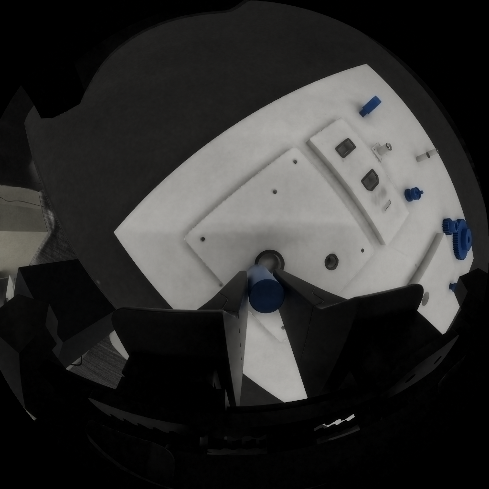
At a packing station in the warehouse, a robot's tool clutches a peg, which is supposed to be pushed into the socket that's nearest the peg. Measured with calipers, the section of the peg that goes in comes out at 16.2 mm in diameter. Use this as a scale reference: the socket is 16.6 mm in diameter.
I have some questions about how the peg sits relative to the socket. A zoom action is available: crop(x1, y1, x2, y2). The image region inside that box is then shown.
crop(220, 220, 320, 320)
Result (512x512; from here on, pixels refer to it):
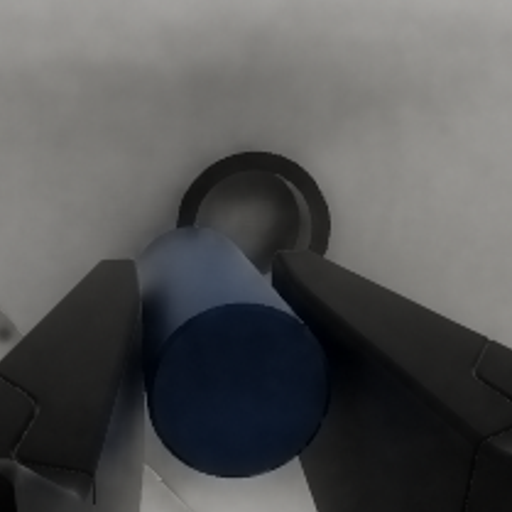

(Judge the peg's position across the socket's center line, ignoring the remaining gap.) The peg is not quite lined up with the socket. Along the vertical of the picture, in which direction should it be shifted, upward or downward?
Upward

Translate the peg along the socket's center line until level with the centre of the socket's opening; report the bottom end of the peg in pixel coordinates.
(189, 281)

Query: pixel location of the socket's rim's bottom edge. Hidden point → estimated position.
(253, 290)

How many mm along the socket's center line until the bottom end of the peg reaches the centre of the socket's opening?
Unclear from nearly end-on: roughly 0 to 13 mm. A look from the side would help.

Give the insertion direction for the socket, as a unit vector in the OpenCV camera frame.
[-0.05, -0.03, 1.00]

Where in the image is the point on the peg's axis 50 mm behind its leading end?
(247, 395)

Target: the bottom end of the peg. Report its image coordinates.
(191, 283)

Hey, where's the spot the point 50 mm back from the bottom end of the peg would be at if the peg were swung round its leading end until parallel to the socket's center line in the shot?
(257, 392)

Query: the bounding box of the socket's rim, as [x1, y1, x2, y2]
[194, 170, 312, 289]

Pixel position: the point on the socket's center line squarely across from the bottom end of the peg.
(256, 232)

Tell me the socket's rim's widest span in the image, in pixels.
122 px

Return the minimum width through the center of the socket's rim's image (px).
116 px

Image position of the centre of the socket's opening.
(254, 230)

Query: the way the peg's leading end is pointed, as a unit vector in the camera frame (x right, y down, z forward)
[-0.03, -0.03, 1.00]
